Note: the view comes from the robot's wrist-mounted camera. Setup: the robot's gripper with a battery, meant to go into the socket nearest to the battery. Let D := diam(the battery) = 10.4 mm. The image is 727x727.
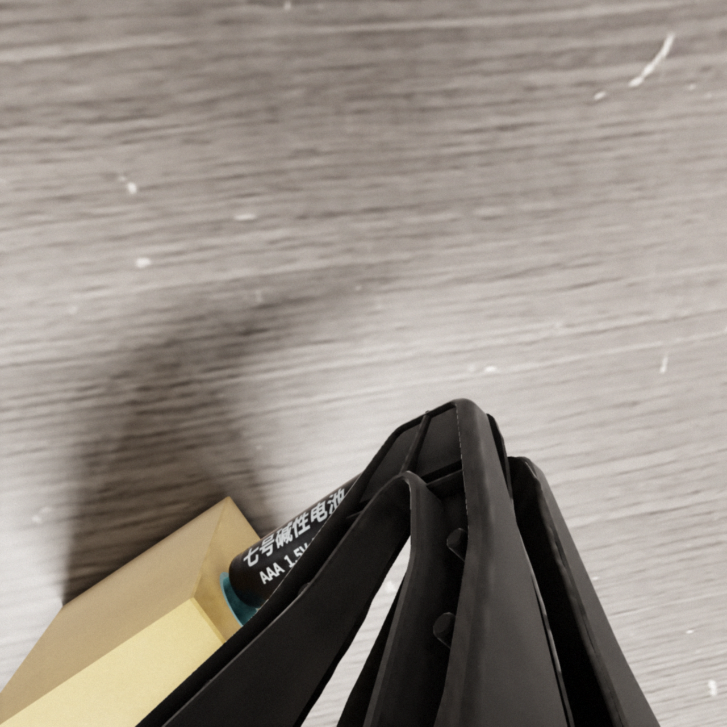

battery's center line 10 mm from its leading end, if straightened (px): (295, 551)
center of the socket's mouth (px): (243, 607)
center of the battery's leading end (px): (249, 582)
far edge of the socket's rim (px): (251, 601)
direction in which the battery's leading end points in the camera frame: [-0.71, 0.53, 0.46]
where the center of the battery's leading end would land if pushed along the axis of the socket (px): (234, 592)
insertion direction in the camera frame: [-0.83, 0.56, 0.02]
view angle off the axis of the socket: 73°
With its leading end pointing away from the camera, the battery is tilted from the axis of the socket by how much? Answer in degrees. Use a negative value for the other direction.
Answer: 26
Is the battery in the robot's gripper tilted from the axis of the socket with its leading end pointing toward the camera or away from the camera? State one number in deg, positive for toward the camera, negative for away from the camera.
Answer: -26
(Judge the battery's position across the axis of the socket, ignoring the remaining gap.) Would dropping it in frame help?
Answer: Yes
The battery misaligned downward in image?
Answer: No
